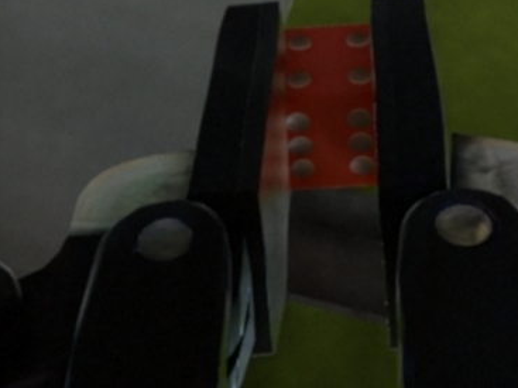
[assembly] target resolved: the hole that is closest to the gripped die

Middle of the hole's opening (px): x=344, y=247
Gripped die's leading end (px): x=333, y=149
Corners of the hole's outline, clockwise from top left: x=294, y=180, x=413, y=210, x=400, y=320, x=269, y=287
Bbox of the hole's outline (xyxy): [269, 180, 413, 320]
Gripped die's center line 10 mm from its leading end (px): x=328, y=88
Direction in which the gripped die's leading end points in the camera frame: [0.07, 0.86, 0.50]
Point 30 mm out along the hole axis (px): x=391, y=102
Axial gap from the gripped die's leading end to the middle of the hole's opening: 15 mm
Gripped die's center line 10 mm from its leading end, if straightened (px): x=348, y=98
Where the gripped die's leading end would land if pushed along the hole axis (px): x=314, y=218
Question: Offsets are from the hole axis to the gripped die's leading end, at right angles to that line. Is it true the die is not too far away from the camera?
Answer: No
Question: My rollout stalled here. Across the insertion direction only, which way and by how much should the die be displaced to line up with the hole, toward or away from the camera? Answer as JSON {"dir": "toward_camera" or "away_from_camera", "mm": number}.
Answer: {"dir": "toward_camera", "mm": 3}
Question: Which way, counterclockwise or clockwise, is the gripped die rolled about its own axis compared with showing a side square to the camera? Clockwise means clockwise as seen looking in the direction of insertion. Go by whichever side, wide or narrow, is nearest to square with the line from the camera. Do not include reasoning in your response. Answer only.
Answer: Clockwise
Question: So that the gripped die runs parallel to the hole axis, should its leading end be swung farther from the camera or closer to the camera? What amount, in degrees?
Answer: 6.0° farther
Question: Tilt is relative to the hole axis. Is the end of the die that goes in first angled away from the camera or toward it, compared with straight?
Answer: toward
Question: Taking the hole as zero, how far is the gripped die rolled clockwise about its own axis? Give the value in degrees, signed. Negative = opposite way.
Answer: -9.5
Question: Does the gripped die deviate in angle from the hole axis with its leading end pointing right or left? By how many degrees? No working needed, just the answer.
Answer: 15.8° right
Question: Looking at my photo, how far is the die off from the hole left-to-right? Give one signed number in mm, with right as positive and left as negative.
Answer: -5 mm
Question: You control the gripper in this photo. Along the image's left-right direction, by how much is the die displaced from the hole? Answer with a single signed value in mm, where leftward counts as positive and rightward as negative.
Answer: +5 mm
